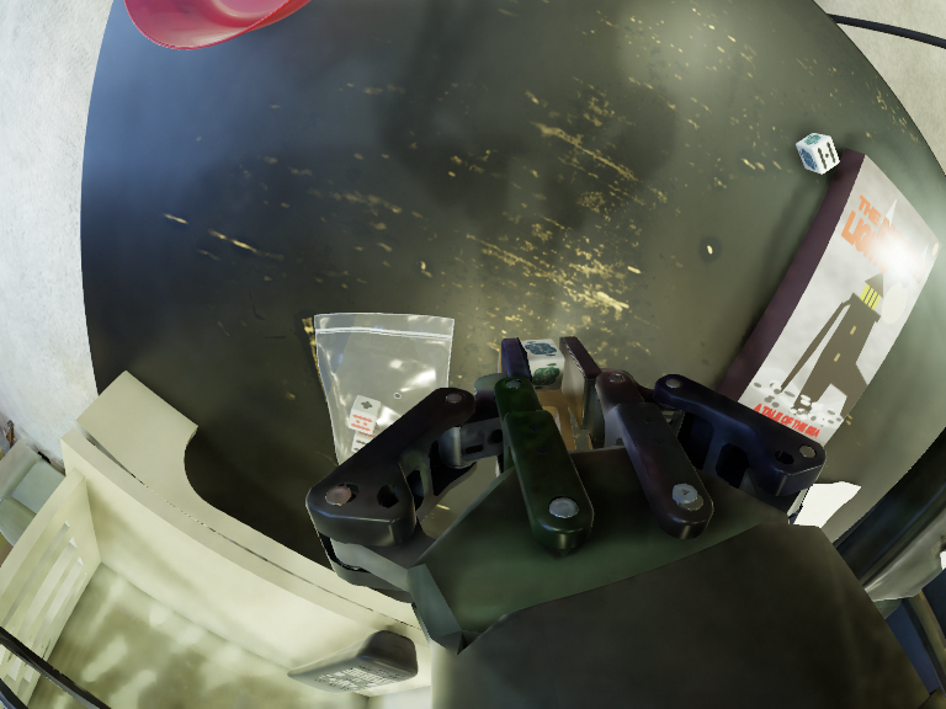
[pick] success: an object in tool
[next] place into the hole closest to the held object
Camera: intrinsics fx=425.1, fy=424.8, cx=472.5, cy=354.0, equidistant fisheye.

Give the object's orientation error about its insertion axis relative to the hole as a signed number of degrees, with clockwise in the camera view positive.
-13°
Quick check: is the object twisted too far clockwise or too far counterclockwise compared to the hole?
counterclockwise
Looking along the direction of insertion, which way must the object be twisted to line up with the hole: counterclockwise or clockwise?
clockwise
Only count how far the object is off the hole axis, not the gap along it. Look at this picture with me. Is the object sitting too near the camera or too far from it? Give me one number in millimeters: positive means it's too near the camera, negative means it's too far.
-4.3 mm
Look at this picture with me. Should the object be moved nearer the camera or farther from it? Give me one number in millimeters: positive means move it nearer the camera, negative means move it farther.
+4.3 mm
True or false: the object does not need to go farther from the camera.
True
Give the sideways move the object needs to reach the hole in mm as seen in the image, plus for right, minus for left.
+2.0 mm
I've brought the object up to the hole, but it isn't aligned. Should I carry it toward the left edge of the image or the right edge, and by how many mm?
The right edge, 2.0 mm
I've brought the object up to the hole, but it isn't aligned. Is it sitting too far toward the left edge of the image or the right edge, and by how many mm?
The left edge, 2.0 mm
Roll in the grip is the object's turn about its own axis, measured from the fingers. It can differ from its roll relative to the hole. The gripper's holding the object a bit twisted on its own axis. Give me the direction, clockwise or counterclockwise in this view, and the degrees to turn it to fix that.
Clockwise, 8°
